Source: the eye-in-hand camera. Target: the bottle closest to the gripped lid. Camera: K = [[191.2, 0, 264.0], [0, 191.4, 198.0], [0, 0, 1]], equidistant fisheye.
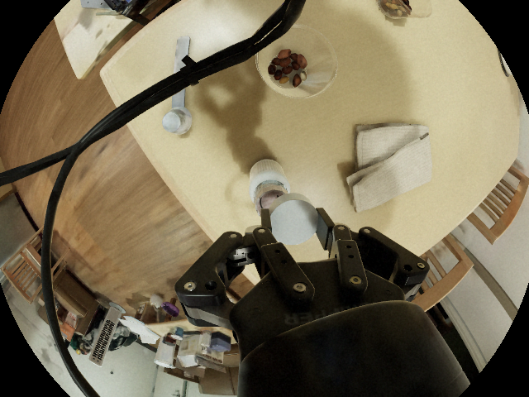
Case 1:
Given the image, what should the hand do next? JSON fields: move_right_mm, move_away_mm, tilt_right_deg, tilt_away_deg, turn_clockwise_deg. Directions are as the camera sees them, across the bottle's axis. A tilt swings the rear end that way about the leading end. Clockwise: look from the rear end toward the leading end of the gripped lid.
{"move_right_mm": -14.6, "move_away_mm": 0.5, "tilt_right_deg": 0, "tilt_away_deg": 7, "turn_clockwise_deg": 0}
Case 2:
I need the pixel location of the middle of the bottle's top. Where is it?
(273, 206)
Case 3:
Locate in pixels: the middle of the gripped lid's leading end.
(291, 215)
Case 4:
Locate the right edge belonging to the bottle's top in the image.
(291, 201)
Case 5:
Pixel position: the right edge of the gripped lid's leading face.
(314, 209)
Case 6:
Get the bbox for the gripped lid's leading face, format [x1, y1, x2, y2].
[267, 192, 314, 235]
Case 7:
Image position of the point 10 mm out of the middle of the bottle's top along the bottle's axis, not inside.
(274, 211)
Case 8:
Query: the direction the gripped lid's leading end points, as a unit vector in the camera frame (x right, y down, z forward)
[-0.02, -0.35, 0.94]
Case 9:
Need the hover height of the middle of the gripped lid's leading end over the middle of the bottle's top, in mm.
26
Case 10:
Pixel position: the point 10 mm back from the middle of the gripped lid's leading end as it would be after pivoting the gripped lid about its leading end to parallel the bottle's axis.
(293, 221)
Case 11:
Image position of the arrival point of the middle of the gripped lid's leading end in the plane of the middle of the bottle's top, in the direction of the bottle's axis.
(286, 202)
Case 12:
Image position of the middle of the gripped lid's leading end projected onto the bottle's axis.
(276, 219)
